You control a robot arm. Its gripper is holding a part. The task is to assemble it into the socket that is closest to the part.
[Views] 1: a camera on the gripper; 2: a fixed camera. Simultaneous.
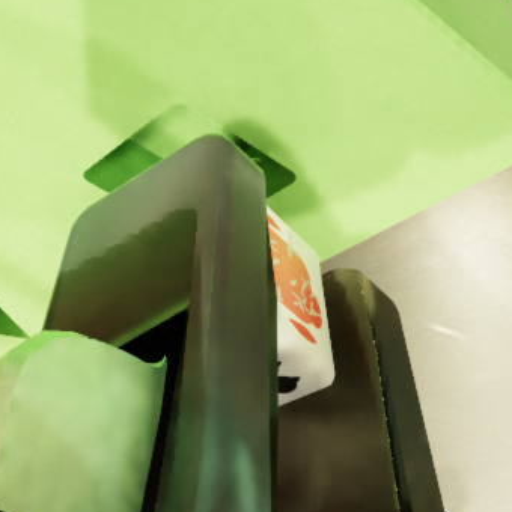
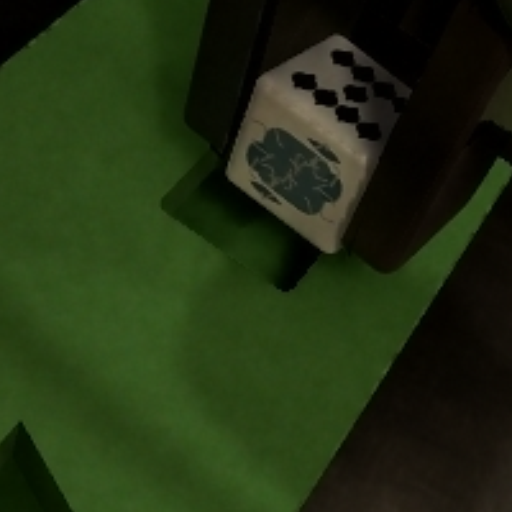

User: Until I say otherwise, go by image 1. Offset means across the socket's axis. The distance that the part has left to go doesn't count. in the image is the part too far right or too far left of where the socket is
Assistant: too far right
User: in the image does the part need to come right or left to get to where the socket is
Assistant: left
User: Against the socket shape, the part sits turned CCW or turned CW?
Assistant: CW
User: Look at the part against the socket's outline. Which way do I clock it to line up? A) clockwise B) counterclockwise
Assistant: B
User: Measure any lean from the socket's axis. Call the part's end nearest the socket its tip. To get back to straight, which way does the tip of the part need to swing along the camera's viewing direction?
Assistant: Toward the camera
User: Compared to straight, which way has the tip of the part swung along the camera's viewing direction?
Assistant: Away from the camera
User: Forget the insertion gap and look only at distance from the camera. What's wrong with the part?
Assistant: Too far from the camera.
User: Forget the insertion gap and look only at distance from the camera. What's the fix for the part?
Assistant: Move it toward the camera.
